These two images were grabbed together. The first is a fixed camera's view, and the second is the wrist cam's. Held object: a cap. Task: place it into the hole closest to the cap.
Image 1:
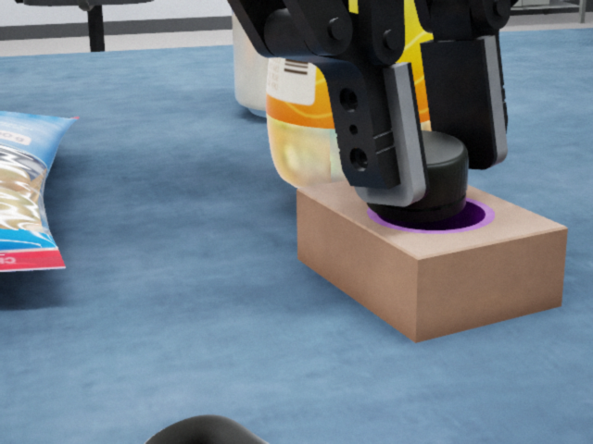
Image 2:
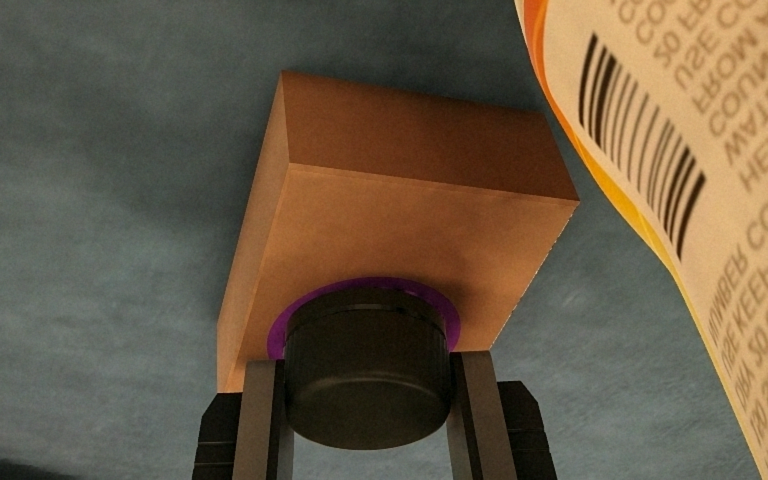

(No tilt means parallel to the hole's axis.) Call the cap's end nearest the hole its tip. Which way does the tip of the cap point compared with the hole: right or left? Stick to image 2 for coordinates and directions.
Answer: Right

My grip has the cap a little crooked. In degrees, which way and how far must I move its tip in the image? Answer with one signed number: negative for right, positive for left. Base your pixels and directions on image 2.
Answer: 7°

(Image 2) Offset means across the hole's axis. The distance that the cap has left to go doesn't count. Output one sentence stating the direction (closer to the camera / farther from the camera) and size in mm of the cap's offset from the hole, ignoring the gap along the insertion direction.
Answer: The cap is 5.7 mm closer to the camera.

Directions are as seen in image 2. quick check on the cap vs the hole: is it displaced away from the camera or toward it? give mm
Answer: toward the camera, 5.7 mm

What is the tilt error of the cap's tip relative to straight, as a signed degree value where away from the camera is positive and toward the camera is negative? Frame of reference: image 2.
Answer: -4°

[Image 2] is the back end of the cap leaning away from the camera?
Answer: yes

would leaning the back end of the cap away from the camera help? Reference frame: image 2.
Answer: no
